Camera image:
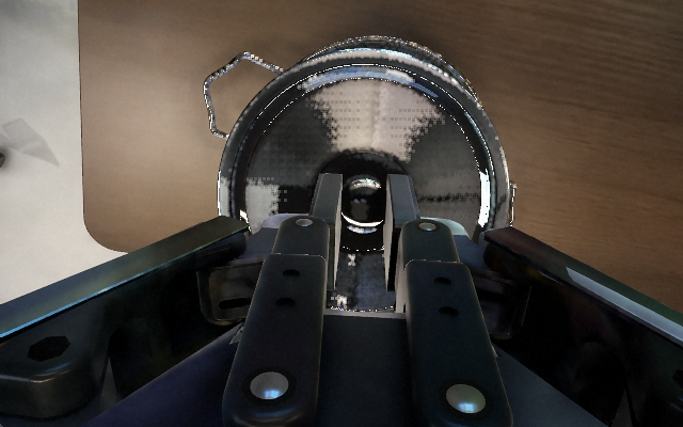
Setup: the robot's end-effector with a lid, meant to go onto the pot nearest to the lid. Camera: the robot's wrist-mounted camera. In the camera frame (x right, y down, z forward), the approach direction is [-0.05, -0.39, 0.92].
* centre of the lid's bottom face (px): (362, 200)
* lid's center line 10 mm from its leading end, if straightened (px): (365, 211)
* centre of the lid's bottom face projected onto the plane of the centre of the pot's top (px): (354, 166)
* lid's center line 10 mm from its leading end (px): (363, 205)
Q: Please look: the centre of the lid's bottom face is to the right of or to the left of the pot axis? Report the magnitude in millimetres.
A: 6.9 mm left
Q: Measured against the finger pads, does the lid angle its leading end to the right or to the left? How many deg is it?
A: 2 deg left
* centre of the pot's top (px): (371, 164)
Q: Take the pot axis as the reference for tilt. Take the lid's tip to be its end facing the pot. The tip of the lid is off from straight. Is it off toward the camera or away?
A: away
